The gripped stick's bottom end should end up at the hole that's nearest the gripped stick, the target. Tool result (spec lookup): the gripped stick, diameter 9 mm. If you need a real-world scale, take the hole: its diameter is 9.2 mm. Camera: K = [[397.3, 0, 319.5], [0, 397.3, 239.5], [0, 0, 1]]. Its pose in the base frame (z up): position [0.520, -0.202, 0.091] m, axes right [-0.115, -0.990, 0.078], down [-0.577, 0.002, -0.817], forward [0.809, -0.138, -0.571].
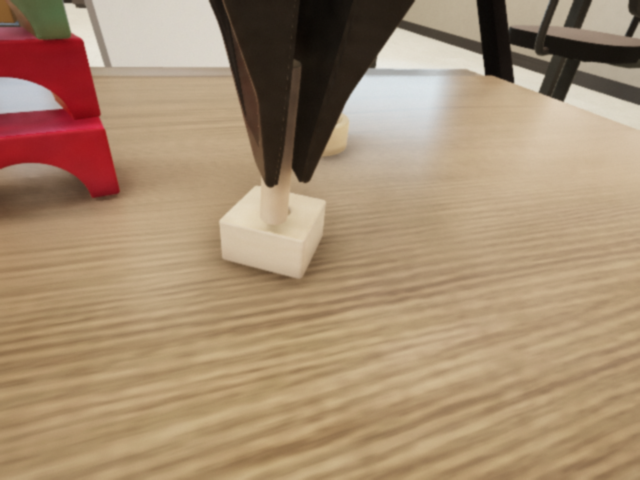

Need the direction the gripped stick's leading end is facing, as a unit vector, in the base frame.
[0.08, 0.04, -1.00]
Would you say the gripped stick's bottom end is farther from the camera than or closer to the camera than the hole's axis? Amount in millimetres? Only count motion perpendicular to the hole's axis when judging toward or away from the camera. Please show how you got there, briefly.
Leading end at [273, 217], hole at [277, 209]
Gap along the axis ≈ 3.2 mm
Pushed straight in, it lands at [273, 225]
Its miss has a component of 16.0 px closer to the camera
Scale that way ≈ 1.54 px/mm
Offset = 16.0 / 1.54 = 10.4 mm
Answer: closer, 10.4 mm
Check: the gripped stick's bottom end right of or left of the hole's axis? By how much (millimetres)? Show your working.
Leading end at [273, 217], hole at [277, 209]
Gap along the axis ≈ 3.2 mm
Pushed straight in, it lands at [273, 225]
Its miss has a component of 4.0 px left
Scale that way ≈ 2.92 px/mm
Offset = 4.0 / 2.92 = 1.4 mm
Answer: left, 1.4 mm
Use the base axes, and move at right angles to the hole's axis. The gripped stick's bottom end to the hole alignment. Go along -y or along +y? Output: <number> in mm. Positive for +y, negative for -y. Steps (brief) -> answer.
Move right ≈ 1.4 mm, along [-0.03, -1.00, 0.00]
Move farther from the camera ≈ 10.4 mm, along [1.00, -0.03, 0.00]
y: 1.4 × -1.0 + 10.4 × -0.03 = -1.7 mm
Answer: -1.7
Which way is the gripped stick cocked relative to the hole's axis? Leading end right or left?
left
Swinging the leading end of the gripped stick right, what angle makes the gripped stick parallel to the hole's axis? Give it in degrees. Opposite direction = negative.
3
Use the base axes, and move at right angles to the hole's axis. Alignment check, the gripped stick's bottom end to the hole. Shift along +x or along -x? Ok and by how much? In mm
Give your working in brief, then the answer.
Move right ≈ 1.4 mm, along [-0.03, -1.00, 0.00]
Move farther from the camera ≈ 10.4 mm, along [1.00, -0.03, 0.00]
x: 1.4 × -0.03 + 10.4 × 1.0 = 10.4 mm
Answer: +x, 10.4 mm
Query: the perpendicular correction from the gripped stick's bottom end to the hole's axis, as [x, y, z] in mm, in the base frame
[10.3, -1.7, 0.0]
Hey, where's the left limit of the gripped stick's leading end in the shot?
[259, 216]
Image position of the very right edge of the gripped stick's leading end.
[287, 218]
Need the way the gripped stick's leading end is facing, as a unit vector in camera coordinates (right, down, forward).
[-0.13, 0.77, 0.63]
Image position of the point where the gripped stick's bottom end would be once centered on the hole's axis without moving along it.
[277, 201]
